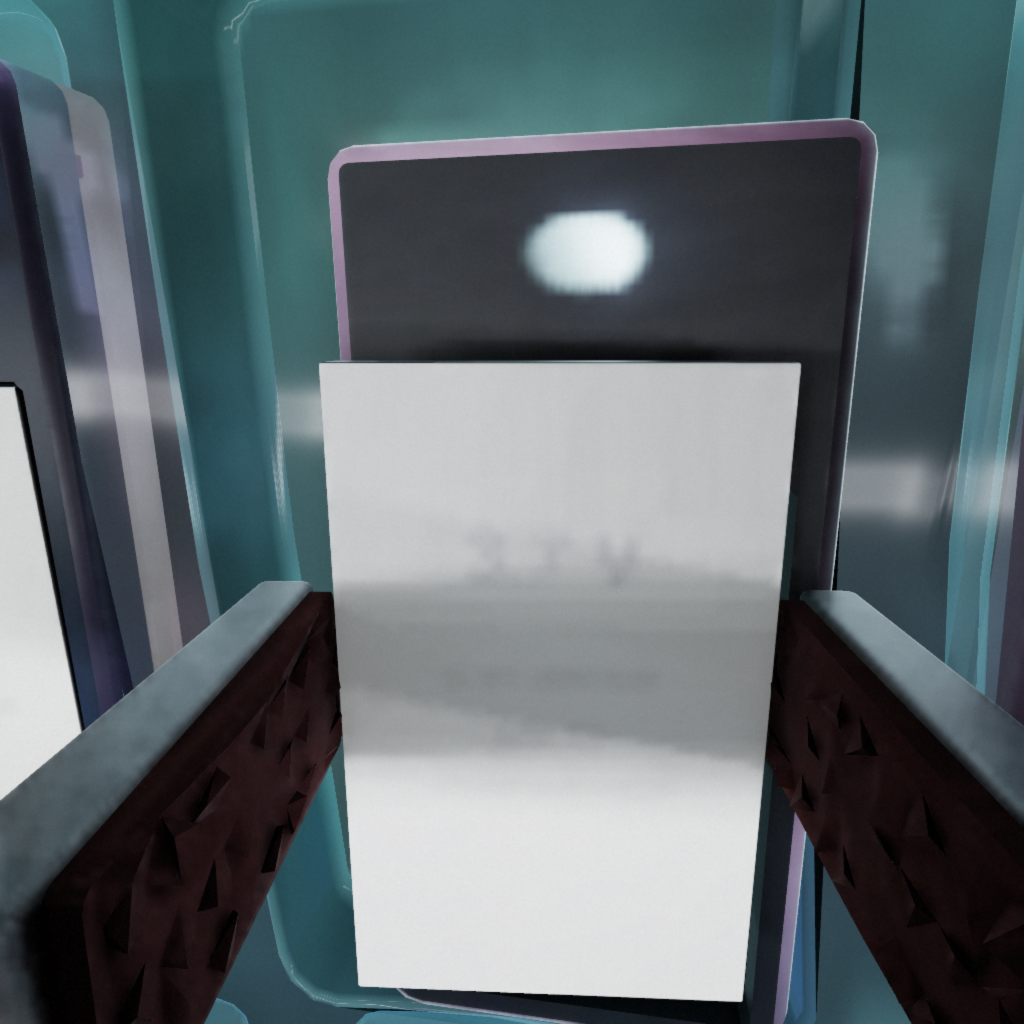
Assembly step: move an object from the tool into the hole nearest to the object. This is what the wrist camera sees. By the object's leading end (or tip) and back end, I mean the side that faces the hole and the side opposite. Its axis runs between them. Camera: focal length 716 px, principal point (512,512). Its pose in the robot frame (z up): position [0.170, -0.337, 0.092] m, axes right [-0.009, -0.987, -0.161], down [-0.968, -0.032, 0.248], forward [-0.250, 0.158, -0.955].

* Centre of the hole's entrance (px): (578,770)
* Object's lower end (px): (551,692)
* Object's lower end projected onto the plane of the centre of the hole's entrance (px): (558,662)
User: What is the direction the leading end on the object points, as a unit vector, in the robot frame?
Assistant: [-0.01, 0.11, -0.99]
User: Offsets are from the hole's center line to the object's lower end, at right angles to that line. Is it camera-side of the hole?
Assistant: Yes.
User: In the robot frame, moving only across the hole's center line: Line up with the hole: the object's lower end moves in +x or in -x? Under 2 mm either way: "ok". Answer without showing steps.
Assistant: -x
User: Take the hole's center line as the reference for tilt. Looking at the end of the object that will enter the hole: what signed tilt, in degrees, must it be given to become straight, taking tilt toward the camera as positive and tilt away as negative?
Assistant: 2°
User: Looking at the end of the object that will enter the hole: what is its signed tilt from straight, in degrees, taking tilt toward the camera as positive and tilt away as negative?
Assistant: -2°
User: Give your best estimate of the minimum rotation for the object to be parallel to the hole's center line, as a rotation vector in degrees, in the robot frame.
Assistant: [-7, -1, 0]
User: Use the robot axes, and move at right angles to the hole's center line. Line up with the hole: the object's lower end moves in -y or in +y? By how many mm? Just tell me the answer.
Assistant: -y, 2.4 mm
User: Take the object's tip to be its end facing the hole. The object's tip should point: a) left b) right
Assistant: b
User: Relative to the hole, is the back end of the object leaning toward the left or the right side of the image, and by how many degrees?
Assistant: Toward the right side, 6 degrees
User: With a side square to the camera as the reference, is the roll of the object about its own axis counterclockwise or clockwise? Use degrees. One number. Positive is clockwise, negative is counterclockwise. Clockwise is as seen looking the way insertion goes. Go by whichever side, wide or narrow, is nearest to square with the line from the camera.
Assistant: 1
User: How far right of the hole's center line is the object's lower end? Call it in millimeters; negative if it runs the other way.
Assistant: -4.2
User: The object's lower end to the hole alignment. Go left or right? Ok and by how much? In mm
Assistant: Right, 4.2 mm
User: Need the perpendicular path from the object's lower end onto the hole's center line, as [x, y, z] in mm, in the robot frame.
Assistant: [-13.6, -2.4, 0.0]
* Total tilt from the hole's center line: 7 deg
